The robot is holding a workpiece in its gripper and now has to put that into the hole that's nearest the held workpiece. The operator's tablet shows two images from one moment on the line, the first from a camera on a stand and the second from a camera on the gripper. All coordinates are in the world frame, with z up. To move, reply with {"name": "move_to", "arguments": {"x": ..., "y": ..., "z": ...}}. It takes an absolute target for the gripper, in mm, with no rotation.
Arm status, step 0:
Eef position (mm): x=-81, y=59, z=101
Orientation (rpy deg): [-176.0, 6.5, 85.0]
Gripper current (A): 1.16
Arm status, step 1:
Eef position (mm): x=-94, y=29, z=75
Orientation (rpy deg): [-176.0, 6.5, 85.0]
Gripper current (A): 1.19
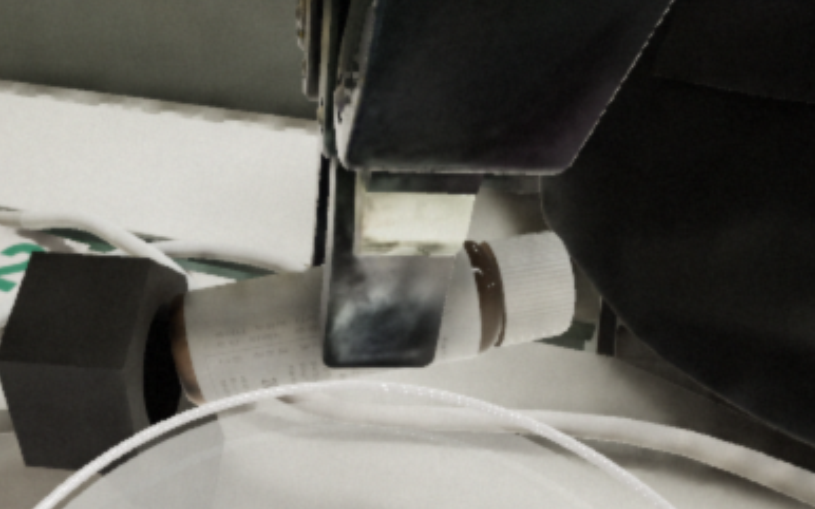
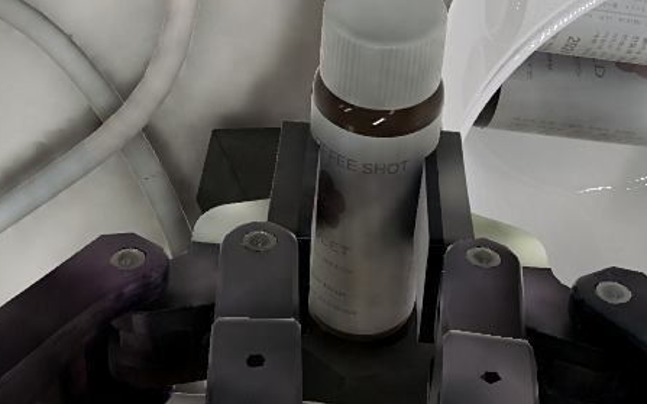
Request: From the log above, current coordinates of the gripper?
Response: x=-94, y=29, z=75
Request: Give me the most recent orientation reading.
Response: [-176.0, 6.5, 85.0]
